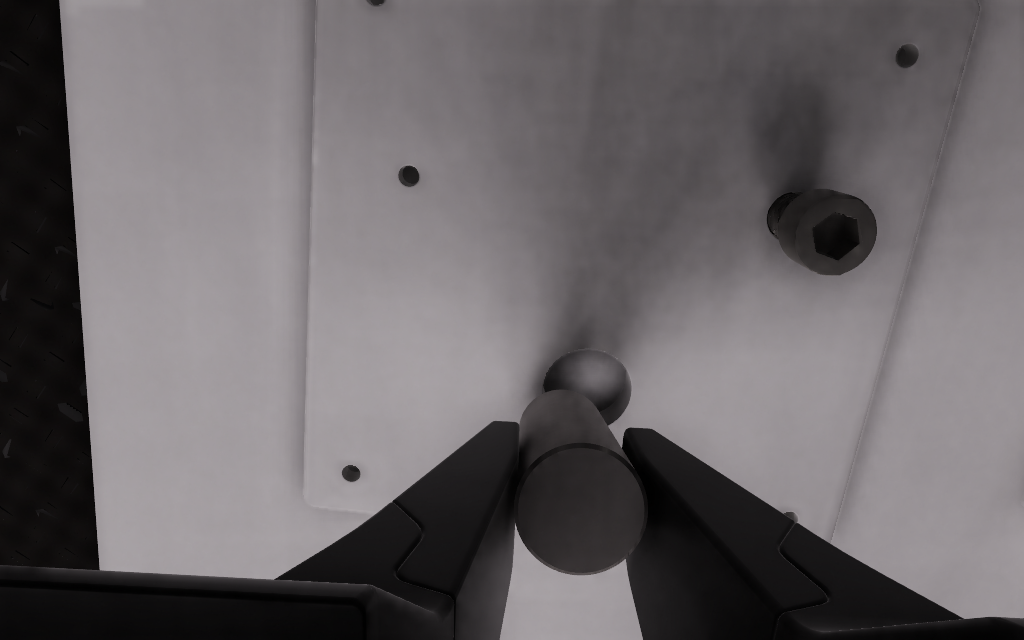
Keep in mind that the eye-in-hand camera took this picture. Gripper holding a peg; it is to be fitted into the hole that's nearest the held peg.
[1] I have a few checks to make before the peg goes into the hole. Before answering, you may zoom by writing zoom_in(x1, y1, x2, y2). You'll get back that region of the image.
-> zoom_in(380, 190, 830, 640)
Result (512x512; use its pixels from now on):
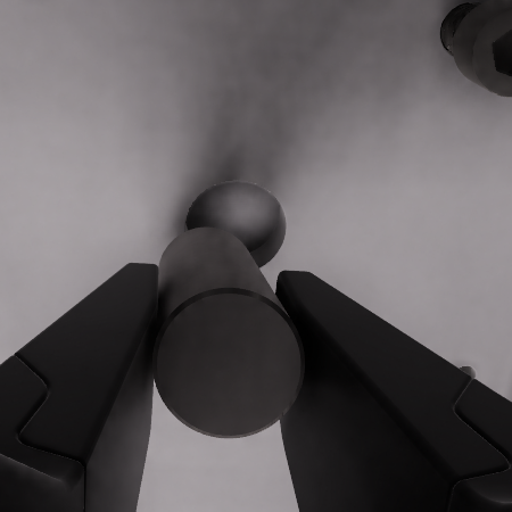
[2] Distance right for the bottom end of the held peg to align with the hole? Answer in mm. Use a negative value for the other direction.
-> 6.2
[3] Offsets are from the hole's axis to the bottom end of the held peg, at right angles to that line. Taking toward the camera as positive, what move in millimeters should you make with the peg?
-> 4.6 mm
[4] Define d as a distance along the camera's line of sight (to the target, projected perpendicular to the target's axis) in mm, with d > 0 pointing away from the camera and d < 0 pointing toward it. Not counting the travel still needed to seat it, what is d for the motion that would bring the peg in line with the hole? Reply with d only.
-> -4.6
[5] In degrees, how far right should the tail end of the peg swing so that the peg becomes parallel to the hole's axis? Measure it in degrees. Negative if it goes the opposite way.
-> -2.2
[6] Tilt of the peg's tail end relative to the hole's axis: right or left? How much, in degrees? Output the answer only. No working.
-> 2.2° right
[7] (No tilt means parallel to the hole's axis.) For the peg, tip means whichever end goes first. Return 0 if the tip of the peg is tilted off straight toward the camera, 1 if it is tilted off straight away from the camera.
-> 1
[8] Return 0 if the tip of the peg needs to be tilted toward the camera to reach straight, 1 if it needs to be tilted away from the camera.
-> 0
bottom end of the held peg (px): (206, 274)
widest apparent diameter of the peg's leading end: 97 px
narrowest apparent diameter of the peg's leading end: 96 px
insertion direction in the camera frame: [0.01, -0.29, 0.96]
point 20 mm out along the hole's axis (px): (247, 280)
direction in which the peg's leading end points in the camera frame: [0.02, -0.03, 1.00]
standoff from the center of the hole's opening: 6.7 mm
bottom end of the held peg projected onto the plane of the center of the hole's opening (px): (204, 257)
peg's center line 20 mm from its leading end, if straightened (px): (213, 337)
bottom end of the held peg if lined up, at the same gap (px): (239, 244)
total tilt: 15.0°
